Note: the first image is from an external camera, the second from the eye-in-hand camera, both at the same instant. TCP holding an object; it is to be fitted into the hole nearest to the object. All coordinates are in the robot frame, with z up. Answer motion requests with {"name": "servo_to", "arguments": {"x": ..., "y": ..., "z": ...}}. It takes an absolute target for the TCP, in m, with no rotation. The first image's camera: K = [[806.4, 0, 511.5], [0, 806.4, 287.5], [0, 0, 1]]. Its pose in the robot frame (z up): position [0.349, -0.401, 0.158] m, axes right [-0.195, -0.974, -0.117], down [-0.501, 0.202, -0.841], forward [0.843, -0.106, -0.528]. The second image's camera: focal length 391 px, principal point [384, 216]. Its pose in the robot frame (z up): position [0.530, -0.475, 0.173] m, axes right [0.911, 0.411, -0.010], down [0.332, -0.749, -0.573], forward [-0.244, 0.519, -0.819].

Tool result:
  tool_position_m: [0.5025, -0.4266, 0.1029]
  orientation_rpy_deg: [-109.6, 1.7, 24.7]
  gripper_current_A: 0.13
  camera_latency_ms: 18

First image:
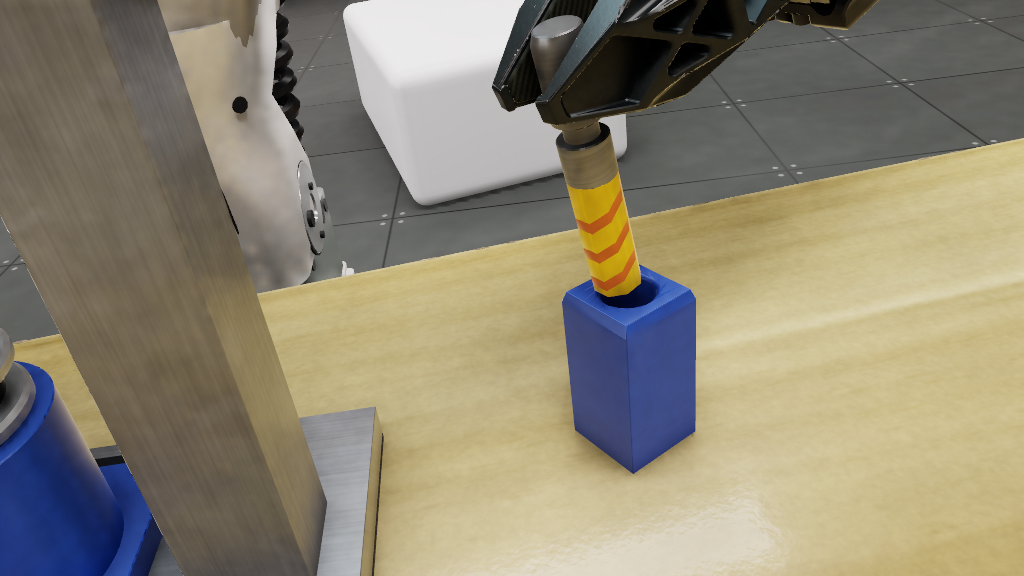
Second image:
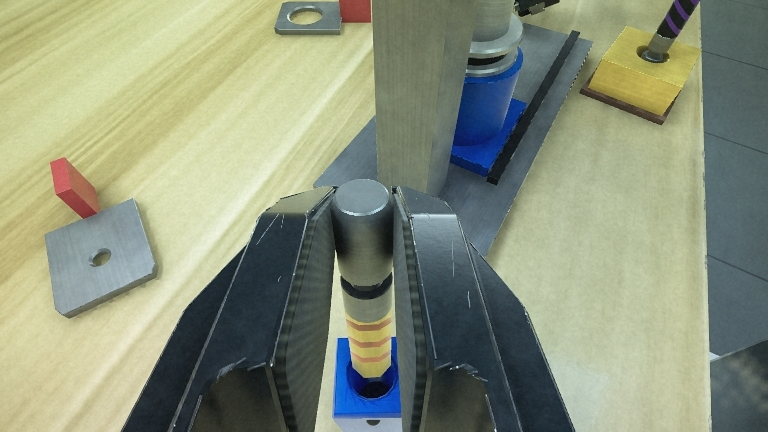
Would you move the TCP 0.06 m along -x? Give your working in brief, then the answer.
Now at [0.5025, -0.4266, 0.1029]
Move by [-0.0600, 0.0000, 0.0000]
x: 0.5025 - 0.0600 = 0.4425
y: -0.4266 + 0.0000 = -0.4266
z: 0.1029 + 0.0000 = 0.1029
Final answer: {"name": "servo_to", "arguments": {"x": 0.4425, "y": -0.4266, "z": 0.1029}}
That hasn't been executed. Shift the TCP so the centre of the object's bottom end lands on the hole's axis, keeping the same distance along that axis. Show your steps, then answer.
Now at [0.5025, -0.4266, 0.1029]
Move by [0.0014, -0.0028, 0.0000]
x: 0.5025 + 0.0014 = 0.5039
y: -0.4266 - 0.0028 = -0.4294
z: 0.1029 + 0.0000 = 0.1029
Final answer: {"name": "servo_to", "arguments": {"x": 0.5039, "y": -0.4294, "z": 0.1029}}
